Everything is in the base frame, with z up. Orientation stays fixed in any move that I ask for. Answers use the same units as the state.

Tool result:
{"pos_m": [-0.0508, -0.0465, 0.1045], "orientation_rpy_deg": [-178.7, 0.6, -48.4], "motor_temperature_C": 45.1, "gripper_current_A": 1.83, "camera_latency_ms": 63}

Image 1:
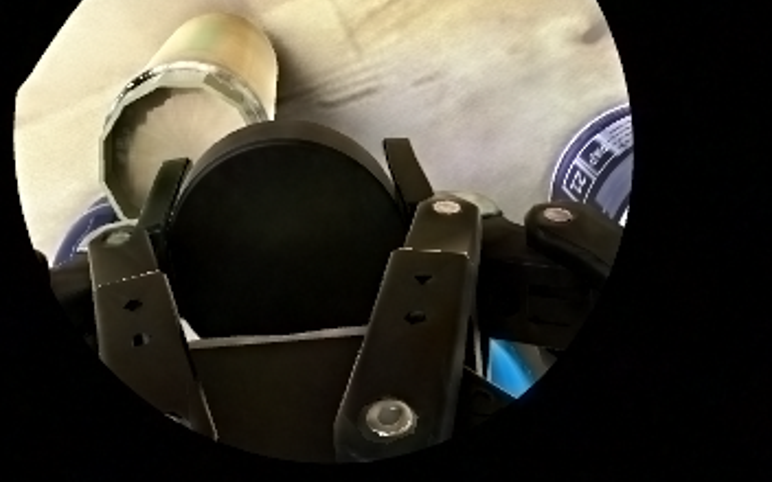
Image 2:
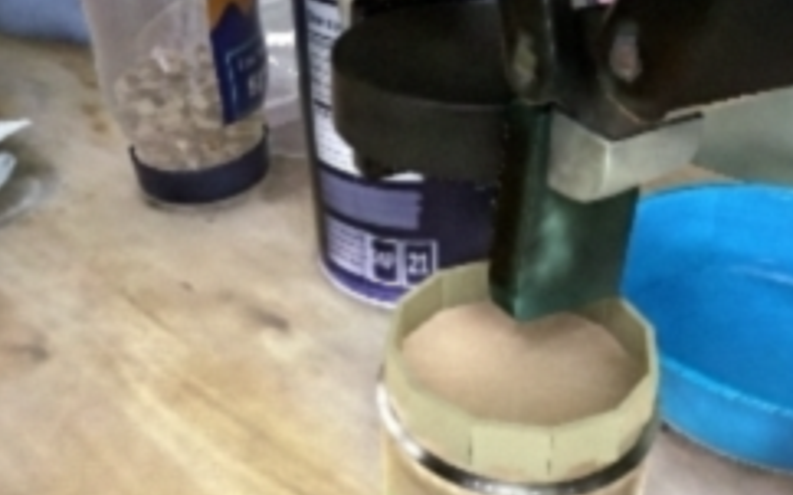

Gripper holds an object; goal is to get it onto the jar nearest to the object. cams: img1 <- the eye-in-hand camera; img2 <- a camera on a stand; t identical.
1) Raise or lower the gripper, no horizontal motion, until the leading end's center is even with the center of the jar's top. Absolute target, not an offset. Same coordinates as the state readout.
[-0.0508, -0.0465, 0.0779]
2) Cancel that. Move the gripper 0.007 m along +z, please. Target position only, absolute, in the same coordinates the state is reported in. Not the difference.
[-0.0508, -0.0465, 0.1115]
